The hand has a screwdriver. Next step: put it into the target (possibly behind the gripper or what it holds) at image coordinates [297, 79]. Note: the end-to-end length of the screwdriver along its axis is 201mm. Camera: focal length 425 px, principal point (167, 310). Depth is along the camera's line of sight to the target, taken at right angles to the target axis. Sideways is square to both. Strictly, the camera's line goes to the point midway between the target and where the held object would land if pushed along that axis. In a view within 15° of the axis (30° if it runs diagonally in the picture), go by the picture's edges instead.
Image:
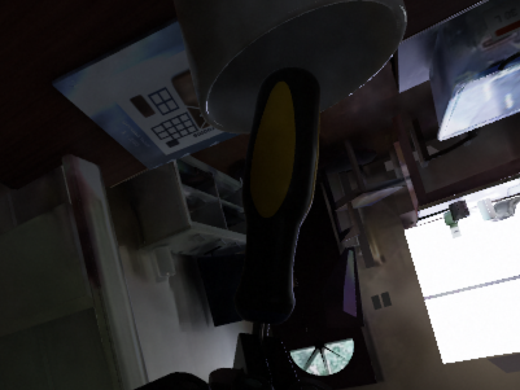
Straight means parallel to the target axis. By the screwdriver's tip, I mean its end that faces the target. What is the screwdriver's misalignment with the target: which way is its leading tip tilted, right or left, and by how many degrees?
Right, 20 degrees
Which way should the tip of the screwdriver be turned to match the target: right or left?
Left
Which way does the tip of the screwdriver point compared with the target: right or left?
Right
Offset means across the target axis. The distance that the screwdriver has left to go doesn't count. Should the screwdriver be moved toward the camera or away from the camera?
away from the camera
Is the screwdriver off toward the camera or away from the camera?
toward the camera
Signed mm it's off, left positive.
2.2 mm
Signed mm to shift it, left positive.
-2.2 mm
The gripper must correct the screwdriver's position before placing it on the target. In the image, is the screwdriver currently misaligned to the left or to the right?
To the left
